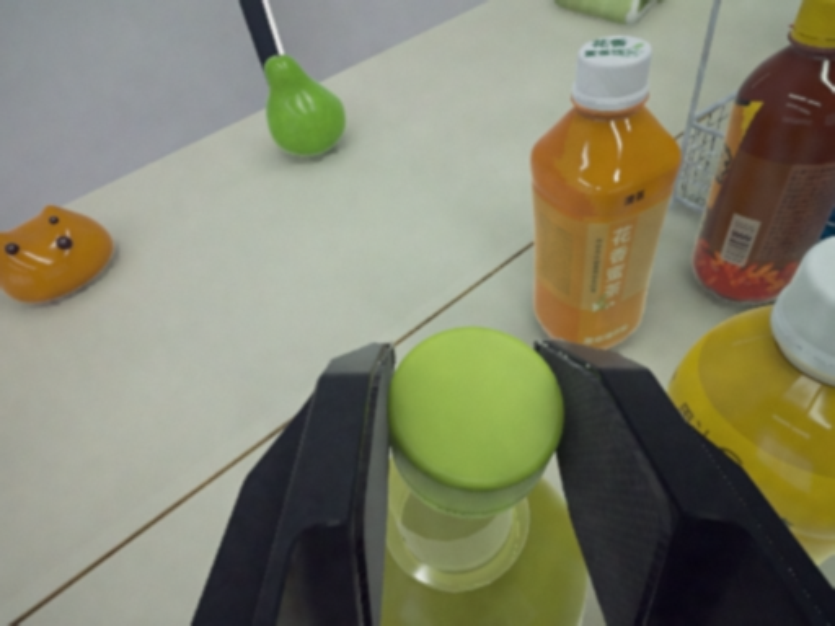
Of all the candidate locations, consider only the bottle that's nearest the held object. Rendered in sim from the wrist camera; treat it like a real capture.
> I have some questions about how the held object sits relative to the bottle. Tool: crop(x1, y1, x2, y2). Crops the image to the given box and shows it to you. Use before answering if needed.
crop(330, 316, 640, 626)
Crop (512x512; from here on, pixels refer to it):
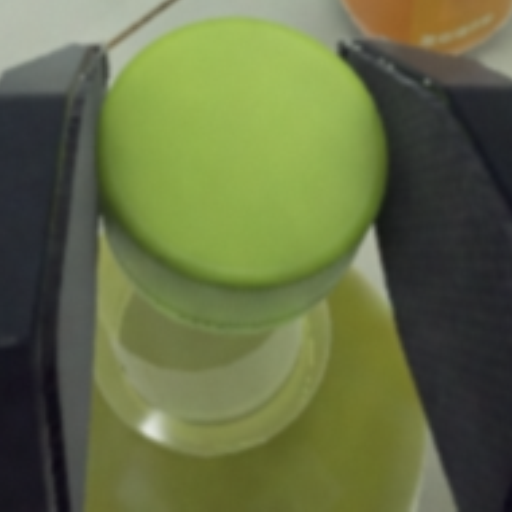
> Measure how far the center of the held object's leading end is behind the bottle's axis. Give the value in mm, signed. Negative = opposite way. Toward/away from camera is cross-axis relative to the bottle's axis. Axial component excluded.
3.9
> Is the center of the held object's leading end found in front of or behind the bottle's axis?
Behind
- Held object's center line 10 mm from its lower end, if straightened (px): (220, 154)
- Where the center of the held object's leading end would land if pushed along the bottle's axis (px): (233, 225)
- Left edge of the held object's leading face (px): (102, 224)
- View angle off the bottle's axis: 26 degrees
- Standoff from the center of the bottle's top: 5.6 mm
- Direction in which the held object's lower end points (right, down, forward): [0.02, 0.55, 0.84]
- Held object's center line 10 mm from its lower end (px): (235, 168)
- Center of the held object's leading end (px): (229, 201)
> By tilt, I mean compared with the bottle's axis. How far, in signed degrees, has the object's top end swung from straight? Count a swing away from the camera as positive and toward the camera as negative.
-11°
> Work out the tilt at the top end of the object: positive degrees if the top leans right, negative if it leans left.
+7°
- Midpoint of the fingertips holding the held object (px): (222, 47)
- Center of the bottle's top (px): (192, 265)
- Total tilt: 13 degrees
